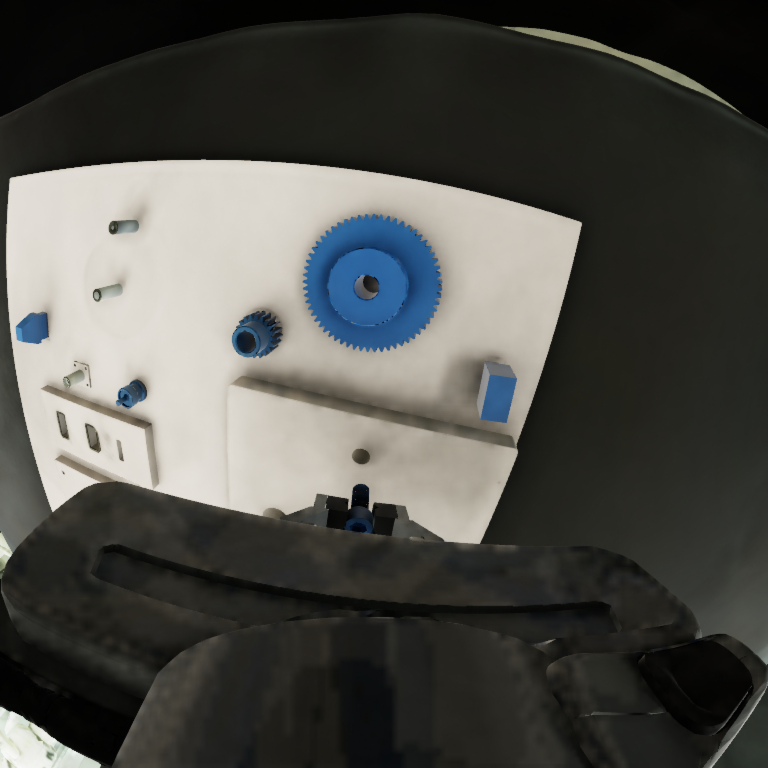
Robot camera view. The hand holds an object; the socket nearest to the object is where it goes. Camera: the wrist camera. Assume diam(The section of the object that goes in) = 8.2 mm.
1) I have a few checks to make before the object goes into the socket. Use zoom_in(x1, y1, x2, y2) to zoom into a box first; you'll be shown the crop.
zoom_in(290, 410, 420, 540)
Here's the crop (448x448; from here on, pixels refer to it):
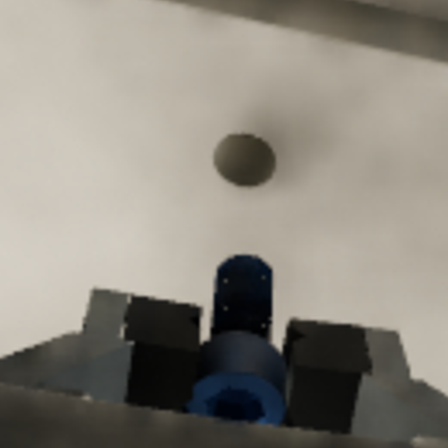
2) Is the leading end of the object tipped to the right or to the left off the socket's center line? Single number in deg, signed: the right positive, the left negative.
-7
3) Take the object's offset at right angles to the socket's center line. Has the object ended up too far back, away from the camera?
Yes
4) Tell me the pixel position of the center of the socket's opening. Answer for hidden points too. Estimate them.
(244, 161)
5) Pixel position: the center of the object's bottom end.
(244, 274)
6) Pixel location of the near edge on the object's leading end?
(251, 252)
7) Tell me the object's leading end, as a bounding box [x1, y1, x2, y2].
[215, 251, 273, 297]
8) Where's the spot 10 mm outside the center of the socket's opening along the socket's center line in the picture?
(231, 197)
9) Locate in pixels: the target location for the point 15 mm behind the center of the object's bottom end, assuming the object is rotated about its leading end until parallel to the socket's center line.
(224, 339)
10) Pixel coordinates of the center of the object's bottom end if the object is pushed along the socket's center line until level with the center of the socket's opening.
(259, 224)
